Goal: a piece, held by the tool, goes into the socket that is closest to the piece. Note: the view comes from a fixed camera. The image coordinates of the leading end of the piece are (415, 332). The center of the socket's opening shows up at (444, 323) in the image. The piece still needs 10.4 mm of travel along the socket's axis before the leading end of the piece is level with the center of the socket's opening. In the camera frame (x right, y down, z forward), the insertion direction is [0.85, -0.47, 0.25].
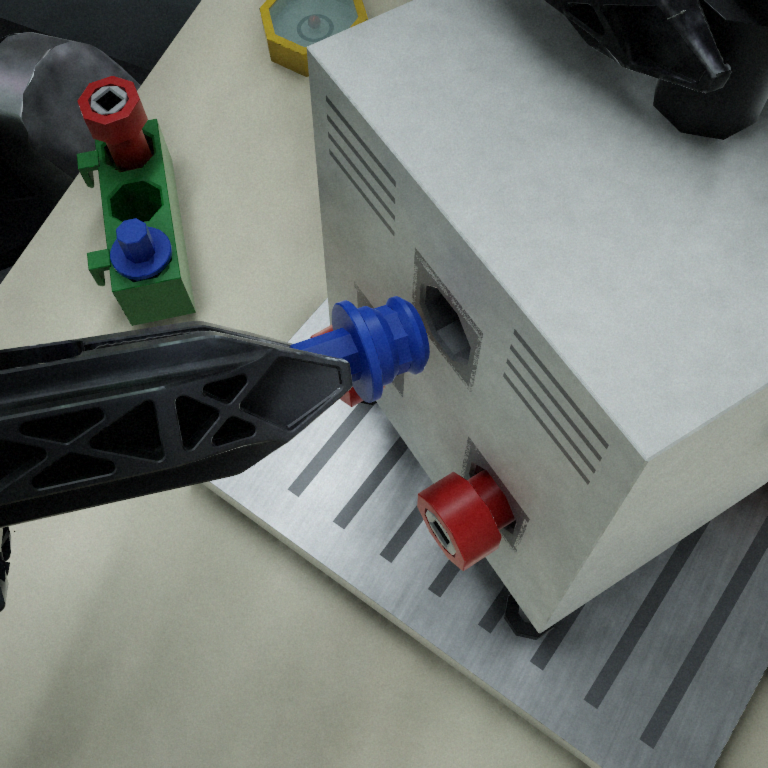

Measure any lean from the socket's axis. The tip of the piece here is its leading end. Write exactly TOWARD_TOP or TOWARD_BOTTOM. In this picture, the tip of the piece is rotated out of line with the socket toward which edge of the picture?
TOWARD_BOTTOM
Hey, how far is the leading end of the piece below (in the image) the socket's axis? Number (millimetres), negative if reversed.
-1.6
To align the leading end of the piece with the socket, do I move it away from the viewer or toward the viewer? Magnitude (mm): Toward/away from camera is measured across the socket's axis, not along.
Away, 9.2 mm
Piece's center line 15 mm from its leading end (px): (353, 352)
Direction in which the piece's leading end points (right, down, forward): [0.91, -0.32, 0.27]
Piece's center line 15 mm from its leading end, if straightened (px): (357, 363)
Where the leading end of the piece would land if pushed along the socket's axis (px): (453, 311)
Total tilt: 9°
